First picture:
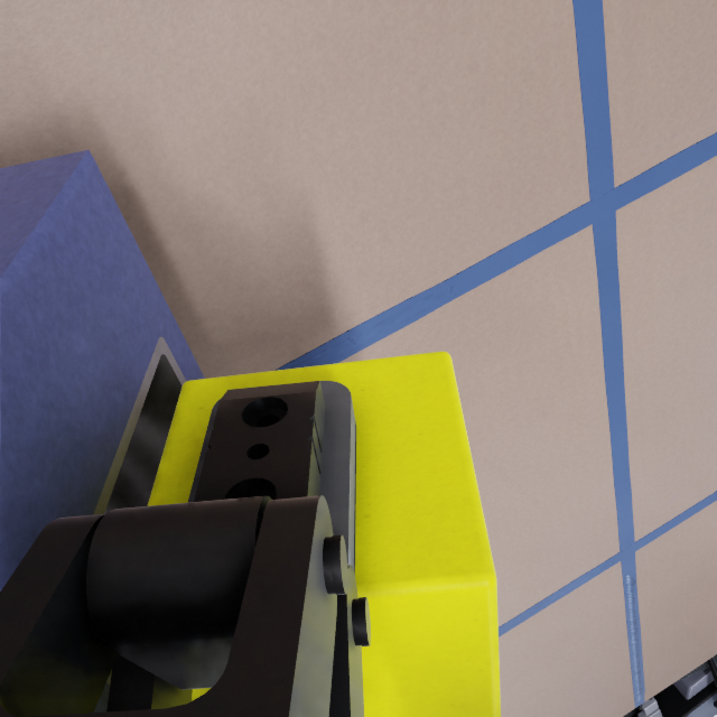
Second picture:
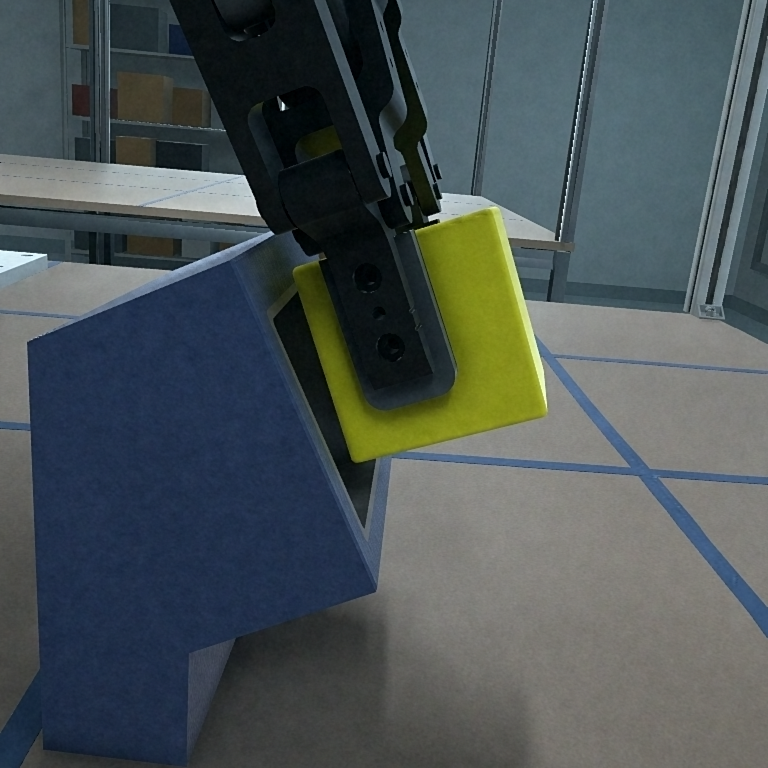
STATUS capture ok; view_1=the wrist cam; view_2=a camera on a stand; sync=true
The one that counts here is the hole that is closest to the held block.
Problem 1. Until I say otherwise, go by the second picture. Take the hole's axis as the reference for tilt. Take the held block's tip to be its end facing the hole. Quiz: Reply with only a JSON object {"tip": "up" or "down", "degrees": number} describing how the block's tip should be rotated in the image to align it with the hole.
{"tip": "down", "degrees": 5}

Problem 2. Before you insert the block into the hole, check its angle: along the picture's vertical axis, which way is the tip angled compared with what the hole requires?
Up

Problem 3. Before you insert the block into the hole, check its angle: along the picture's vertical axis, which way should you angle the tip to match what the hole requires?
Down

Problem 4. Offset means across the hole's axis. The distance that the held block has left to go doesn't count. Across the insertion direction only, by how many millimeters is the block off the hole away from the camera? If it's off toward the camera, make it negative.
+4 mm

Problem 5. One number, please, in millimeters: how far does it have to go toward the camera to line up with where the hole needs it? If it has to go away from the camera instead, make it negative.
+4 mm

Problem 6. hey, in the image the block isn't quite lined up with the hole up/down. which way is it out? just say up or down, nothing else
up

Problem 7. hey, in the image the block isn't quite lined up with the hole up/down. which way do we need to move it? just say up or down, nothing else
down

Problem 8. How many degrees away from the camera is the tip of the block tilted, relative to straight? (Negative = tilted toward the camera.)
5°

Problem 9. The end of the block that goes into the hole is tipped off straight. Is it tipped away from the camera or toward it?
away
